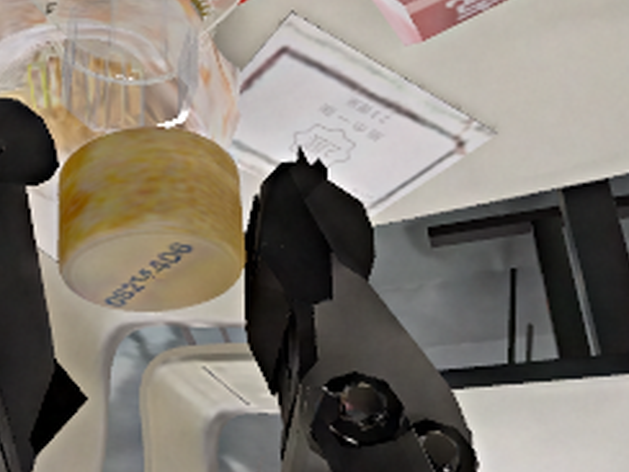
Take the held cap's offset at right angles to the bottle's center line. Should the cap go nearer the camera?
Yes
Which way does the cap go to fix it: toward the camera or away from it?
Toward the camera, 2.3 mm.
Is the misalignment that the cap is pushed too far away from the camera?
Yes
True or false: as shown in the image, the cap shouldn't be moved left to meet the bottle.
False
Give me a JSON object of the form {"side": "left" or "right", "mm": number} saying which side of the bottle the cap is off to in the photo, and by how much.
{"side": "right", "mm": 4.2}
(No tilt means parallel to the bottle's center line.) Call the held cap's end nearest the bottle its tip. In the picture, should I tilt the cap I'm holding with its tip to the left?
No
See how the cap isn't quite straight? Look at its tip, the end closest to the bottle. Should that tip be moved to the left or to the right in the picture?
Right
